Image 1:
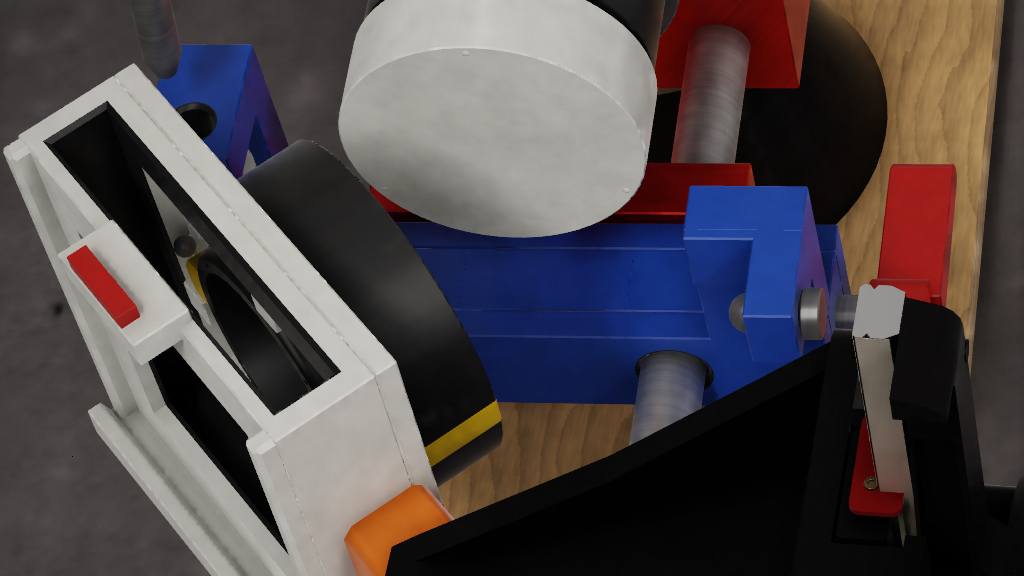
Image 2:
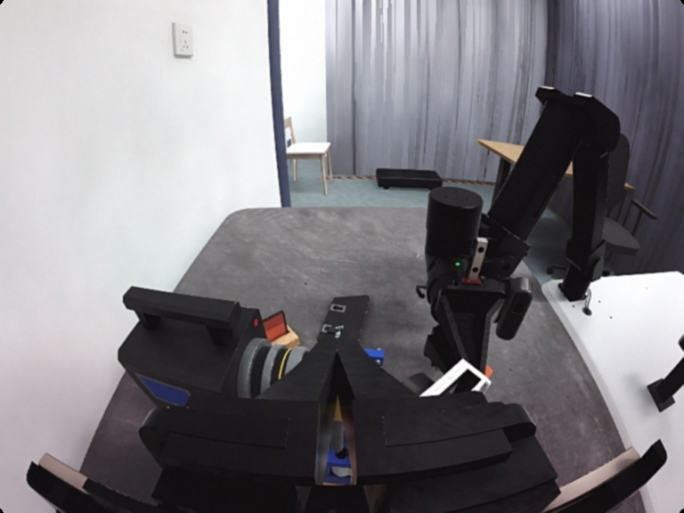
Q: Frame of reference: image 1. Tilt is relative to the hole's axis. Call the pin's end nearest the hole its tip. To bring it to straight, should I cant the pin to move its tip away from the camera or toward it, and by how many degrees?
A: Tip toward the camera, 3°

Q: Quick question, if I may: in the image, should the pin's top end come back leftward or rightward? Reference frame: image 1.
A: It should come back 5° leftward.

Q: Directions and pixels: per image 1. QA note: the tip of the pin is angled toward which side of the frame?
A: Left

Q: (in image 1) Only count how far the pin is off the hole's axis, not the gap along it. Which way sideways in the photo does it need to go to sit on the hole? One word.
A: right

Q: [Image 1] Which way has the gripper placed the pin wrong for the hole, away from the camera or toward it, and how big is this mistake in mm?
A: Away from the camera, 3.0 mm.

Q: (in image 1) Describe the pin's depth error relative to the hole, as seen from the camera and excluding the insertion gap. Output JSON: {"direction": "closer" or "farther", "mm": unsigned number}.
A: {"direction": "farther", "mm": 3.0}

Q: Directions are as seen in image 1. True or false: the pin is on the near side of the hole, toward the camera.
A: False
